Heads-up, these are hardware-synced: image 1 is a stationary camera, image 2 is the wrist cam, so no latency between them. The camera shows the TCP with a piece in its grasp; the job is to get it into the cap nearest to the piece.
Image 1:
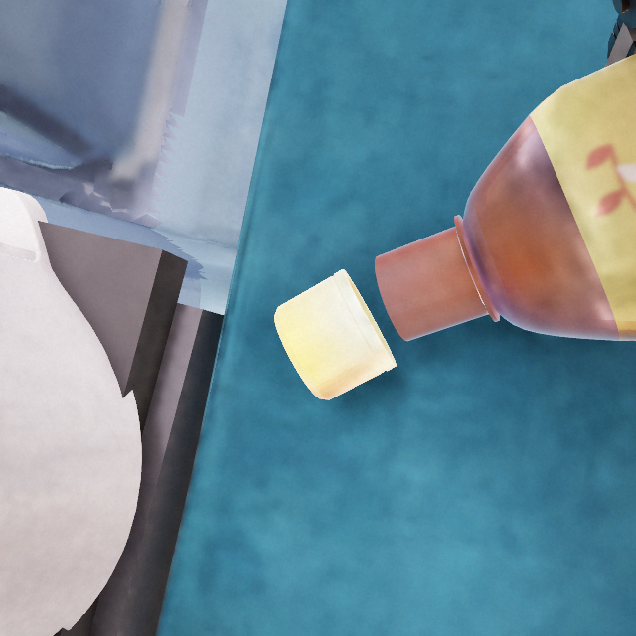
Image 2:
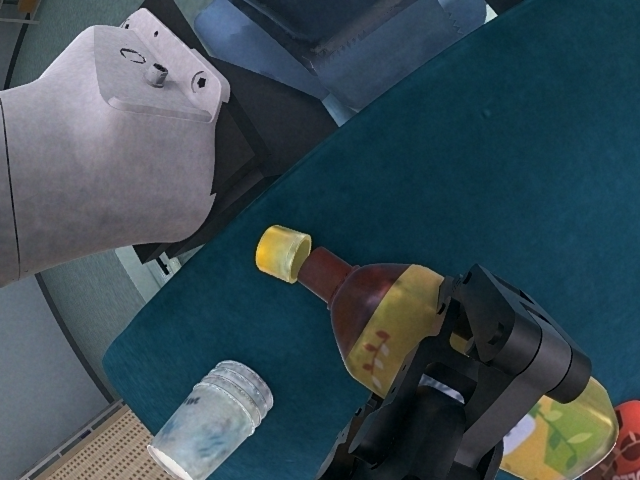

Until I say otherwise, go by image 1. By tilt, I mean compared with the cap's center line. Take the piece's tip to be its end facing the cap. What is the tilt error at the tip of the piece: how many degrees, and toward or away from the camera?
12° away from the camera

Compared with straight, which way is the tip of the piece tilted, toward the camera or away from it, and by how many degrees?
Away from the camera, 12°

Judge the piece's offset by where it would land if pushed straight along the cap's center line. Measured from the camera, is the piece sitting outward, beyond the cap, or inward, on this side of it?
Inward

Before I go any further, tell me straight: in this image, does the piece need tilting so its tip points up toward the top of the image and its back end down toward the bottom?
No

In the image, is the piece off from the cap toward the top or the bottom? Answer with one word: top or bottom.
top

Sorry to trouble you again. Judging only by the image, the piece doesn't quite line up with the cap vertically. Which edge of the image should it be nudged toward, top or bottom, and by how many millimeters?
Bottom, 1.5 mm

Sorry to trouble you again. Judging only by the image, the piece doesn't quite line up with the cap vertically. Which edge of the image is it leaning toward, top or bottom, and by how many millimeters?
Top, 1.5 mm
